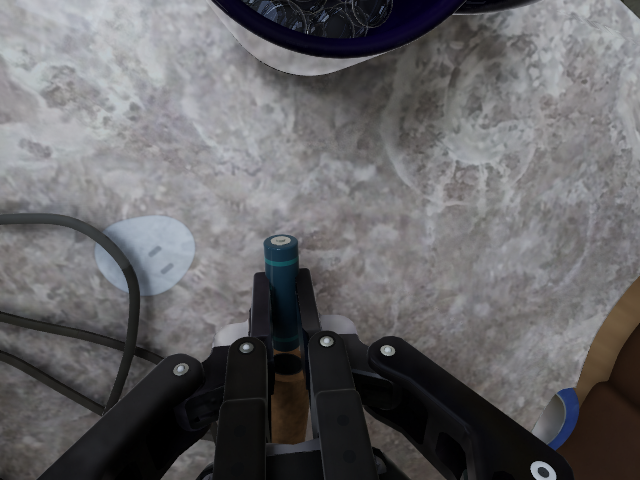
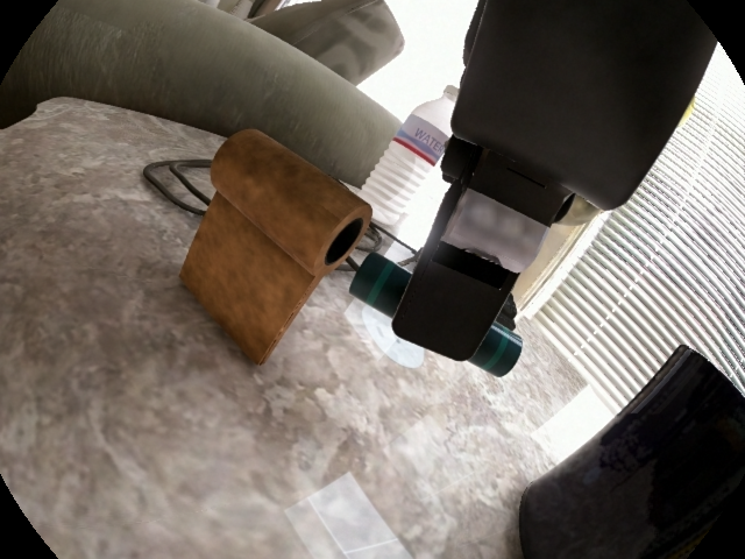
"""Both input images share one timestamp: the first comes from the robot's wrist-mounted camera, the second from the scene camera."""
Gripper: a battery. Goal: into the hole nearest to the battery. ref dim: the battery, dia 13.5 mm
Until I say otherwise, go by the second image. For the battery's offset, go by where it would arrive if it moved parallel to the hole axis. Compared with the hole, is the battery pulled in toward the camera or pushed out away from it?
Pushed out

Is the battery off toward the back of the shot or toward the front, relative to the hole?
Toward the back

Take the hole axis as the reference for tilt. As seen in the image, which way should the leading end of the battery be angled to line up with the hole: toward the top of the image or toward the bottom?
top

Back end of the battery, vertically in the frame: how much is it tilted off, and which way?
9°, up

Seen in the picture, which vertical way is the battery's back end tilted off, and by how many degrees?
Up, 9°

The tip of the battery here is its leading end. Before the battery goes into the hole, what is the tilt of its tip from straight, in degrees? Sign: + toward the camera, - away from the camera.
+4°

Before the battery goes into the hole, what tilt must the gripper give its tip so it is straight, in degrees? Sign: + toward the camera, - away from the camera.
-4°

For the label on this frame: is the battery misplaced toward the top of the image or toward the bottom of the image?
Bottom

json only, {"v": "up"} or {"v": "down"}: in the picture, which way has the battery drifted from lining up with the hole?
{"v": "down"}
